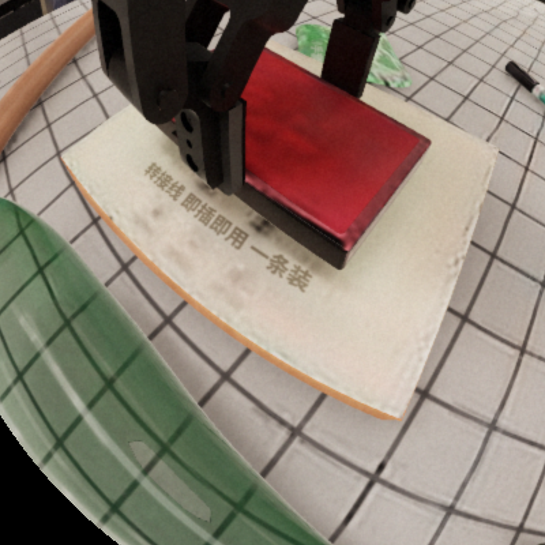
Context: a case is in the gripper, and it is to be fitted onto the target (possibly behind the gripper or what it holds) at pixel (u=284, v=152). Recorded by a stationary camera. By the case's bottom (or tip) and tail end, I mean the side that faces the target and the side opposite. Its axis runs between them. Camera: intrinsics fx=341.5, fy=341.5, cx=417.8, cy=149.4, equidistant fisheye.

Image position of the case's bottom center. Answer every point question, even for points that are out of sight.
(273, 134)
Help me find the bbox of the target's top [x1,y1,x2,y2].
[59, 30, 500, 422]
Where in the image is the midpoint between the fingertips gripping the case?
(287, 129)
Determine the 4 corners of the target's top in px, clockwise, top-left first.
(59, 156), (251, 30), (500, 147), (404, 422)
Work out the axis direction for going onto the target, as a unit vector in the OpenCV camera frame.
[-0.29, 0.69, 0.66]
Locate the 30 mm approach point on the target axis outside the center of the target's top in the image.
(286, 105)
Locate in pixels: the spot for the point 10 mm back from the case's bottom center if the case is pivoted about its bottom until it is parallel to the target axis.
(273, 117)
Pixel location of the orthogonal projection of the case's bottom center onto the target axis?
(285, 123)
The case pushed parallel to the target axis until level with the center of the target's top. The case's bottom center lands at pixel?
(274, 163)
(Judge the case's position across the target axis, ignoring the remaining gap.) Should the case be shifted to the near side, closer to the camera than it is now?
No
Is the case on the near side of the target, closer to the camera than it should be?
Yes
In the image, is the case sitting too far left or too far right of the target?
Left
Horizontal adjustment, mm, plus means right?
5.2 mm
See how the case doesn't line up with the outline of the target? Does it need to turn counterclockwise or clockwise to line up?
counterclockwise
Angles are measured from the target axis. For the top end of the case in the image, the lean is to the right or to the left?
right
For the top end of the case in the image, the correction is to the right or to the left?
left
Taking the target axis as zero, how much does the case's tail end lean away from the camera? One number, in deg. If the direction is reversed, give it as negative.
2.5
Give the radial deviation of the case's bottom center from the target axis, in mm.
9.0
